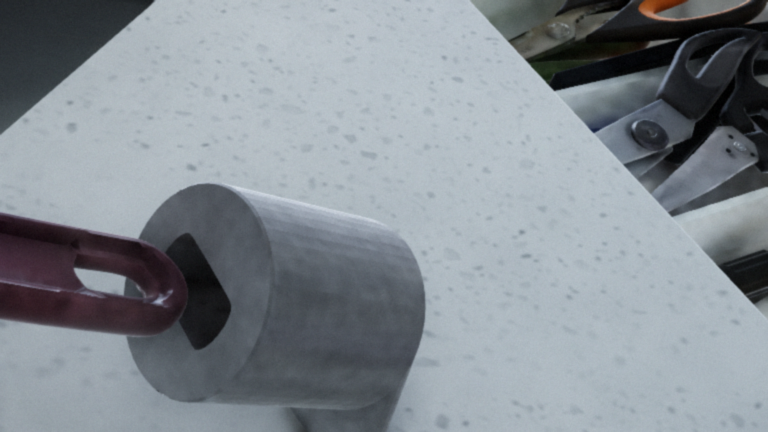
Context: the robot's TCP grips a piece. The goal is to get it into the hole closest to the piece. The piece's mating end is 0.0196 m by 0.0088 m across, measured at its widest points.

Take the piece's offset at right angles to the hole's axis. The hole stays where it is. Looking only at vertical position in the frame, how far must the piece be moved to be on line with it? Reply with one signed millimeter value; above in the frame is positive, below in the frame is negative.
+1.2 mm
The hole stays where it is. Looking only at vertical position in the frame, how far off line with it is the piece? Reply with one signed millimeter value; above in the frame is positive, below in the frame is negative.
-1.2 mm
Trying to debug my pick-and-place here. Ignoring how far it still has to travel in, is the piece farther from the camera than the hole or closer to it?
Farther
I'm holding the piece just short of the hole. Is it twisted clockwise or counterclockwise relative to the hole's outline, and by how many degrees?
Clockwise, 10 degrees.
